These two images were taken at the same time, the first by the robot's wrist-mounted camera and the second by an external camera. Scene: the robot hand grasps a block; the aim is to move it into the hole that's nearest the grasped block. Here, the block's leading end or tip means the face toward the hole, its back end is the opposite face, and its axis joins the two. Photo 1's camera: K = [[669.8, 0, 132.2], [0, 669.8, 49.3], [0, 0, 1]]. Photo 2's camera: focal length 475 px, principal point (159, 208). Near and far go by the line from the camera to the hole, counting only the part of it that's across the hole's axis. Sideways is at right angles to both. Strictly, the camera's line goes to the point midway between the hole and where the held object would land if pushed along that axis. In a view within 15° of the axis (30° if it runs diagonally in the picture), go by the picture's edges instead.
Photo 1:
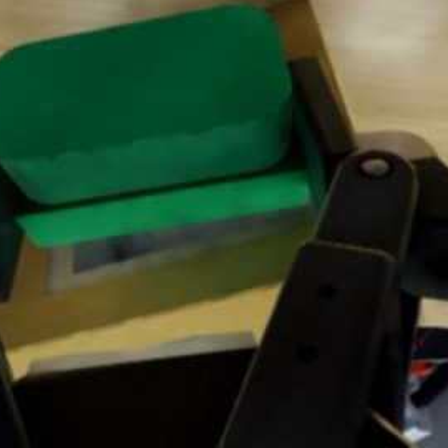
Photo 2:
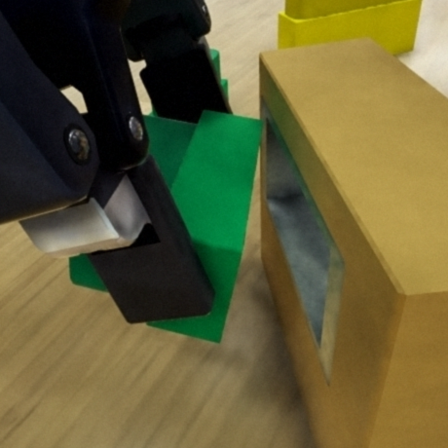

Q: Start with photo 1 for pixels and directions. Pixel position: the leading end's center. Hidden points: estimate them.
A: (162, 165)
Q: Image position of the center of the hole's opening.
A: (183, 186)
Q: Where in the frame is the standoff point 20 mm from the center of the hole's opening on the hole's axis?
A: (149, 141)
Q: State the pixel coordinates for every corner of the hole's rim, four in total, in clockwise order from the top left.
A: (77, 171), (292, 100), (320, 205), (72, 274)
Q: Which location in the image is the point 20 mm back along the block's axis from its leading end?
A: (147, 126)
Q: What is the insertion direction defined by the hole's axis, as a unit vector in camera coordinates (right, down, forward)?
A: [0.45, 0.65, 0.61]
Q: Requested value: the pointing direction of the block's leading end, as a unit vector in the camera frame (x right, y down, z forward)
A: [0.19, 0.57, 0.80]
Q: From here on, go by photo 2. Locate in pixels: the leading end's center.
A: (244, 218)
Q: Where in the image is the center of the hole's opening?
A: (289, 218)
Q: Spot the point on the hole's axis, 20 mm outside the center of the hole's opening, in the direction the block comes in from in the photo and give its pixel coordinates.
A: (217, 226)
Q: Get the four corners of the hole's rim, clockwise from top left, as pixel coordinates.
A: (266, 115), (330, 251), (320, 350), (266, 199)
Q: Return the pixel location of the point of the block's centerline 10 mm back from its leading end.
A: (208, 211)
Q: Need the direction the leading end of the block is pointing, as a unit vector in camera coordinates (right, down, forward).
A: [0.97, 0.20, -0.15]
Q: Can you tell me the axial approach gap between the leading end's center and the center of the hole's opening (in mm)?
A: 12.6
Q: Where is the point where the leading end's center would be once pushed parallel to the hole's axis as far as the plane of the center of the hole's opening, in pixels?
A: (290, 213)
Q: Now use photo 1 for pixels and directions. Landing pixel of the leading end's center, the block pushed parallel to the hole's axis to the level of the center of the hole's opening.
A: (183, 192)
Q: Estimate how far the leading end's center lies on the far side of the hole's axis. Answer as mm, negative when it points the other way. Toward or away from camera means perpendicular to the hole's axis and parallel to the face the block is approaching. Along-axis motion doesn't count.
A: -1.5
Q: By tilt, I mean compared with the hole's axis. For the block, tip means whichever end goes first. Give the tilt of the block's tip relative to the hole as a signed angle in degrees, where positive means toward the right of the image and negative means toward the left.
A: -8°
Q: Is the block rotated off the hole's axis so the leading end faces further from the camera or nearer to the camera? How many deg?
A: 18° further
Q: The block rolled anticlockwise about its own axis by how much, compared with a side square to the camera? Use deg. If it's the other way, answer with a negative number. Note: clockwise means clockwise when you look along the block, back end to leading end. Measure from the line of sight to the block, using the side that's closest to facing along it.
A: -12
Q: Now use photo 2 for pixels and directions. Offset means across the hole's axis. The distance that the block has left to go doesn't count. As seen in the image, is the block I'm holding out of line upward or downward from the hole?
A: upward
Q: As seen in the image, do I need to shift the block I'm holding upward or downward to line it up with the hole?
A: downward
